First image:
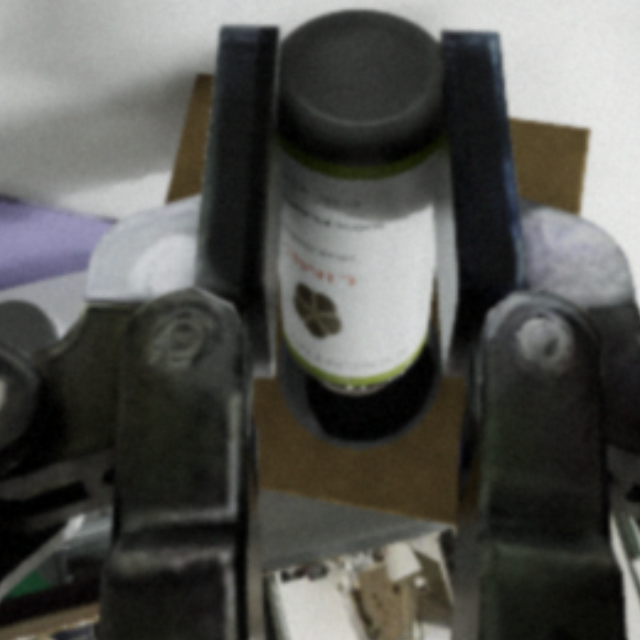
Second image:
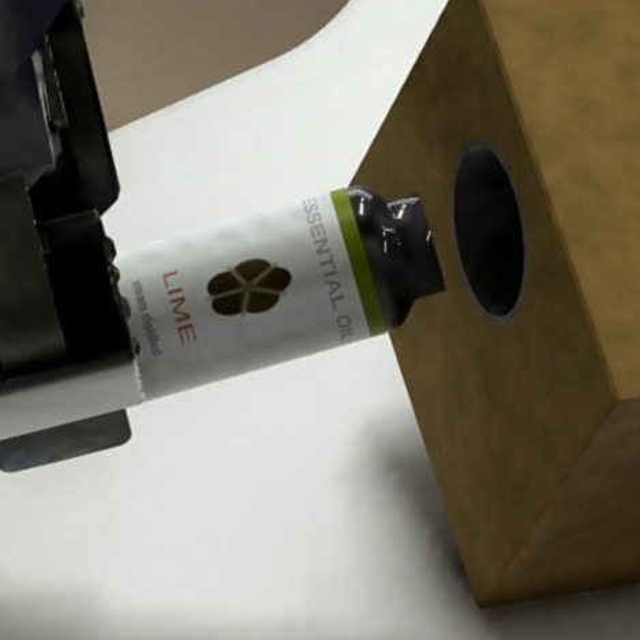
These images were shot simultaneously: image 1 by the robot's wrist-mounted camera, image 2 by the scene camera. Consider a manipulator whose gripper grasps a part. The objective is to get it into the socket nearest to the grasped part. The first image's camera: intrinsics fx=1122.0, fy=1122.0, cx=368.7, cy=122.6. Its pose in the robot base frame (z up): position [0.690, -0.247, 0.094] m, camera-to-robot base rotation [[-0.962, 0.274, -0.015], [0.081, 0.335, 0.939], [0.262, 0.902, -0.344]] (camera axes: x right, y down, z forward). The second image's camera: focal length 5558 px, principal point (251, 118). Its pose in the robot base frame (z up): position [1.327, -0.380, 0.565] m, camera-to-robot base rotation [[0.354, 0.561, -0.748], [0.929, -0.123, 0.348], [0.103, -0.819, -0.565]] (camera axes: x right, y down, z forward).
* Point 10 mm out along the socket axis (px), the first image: (354, 355)
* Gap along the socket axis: 9.5 mm
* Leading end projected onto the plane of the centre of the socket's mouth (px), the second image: (487, 233)
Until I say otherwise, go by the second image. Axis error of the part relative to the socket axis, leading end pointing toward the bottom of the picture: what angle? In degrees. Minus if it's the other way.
-8
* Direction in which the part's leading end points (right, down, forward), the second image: [0.96, -0.27, 0.00]
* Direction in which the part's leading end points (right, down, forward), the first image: [-0.02, 0.65, 0.76]
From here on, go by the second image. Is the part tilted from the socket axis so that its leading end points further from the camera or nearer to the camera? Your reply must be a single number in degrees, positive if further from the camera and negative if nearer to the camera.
-21
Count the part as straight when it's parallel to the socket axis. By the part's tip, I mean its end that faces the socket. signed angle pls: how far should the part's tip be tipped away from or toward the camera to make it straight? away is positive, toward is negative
+21°
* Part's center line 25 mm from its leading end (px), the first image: (356, 271)
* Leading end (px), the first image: (354, 352)
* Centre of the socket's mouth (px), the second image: (488, 231)
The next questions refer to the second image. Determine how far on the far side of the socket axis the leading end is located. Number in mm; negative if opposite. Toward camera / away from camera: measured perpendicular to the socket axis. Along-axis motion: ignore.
0.5
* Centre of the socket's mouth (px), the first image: (359, 363)
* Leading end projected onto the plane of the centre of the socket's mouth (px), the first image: (359, 359)
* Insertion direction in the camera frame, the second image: [0.93, -0.12, 0.35]
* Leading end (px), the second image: (431, 241)
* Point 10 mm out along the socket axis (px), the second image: (429, 239)
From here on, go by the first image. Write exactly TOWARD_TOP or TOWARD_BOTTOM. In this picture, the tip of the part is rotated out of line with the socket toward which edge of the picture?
TOWARD_BOTTOM
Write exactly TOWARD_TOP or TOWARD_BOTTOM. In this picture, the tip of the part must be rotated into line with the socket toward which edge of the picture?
TOWARD_TOP
